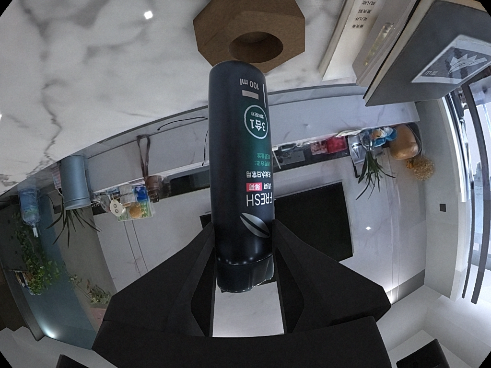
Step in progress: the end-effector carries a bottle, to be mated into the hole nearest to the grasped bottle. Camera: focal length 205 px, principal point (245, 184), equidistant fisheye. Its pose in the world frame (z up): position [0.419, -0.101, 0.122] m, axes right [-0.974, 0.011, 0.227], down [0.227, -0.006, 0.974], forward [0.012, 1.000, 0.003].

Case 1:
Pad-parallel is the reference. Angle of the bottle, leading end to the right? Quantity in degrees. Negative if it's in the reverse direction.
-1
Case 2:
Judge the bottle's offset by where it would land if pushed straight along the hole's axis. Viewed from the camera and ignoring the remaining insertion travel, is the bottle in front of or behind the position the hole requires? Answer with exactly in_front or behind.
in_front
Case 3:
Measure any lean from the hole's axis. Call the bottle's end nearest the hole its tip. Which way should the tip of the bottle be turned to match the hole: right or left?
Left
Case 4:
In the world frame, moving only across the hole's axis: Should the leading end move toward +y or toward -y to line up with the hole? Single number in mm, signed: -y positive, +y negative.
-5.3
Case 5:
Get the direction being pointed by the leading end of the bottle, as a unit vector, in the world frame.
[-0.18, 0.01, -0.98]
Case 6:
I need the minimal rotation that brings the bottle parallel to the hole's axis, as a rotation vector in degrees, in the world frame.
[0, -11, 0]
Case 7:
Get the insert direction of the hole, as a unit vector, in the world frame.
[0.00, 0.00, -1.00]
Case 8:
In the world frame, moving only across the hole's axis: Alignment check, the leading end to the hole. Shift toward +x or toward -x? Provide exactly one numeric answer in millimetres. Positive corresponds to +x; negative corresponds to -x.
-17.8
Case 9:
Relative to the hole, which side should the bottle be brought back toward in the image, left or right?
Right
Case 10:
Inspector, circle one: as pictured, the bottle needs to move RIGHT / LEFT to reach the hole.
Right
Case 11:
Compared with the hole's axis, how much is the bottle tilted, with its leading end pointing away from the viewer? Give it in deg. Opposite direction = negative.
2
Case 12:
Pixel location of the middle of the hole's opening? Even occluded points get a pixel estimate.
(257, 48)
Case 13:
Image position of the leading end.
(237, 72)
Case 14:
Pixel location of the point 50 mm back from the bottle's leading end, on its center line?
(241, 147)
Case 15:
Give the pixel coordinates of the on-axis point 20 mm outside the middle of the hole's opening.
(264, 71)
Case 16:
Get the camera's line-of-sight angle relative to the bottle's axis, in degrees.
58°
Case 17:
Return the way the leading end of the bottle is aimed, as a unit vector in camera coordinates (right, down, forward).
[-0.04, -1.00, 0.00]
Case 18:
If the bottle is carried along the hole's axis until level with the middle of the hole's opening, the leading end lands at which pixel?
(231, 49)
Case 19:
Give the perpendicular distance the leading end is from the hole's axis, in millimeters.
18.6 mm
